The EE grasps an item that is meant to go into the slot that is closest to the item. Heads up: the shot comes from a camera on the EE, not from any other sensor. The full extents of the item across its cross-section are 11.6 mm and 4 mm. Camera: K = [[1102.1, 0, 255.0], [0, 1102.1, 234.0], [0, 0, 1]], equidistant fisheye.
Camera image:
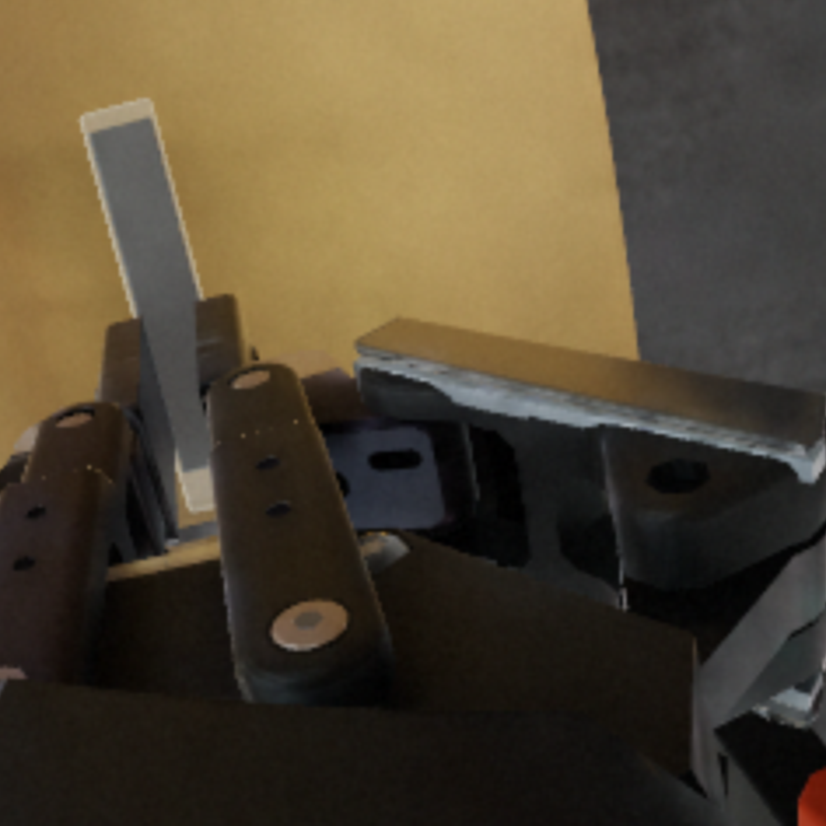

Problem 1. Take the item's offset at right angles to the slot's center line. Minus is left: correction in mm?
-4 mm
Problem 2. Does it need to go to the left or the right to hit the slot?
left
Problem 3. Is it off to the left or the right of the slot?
right
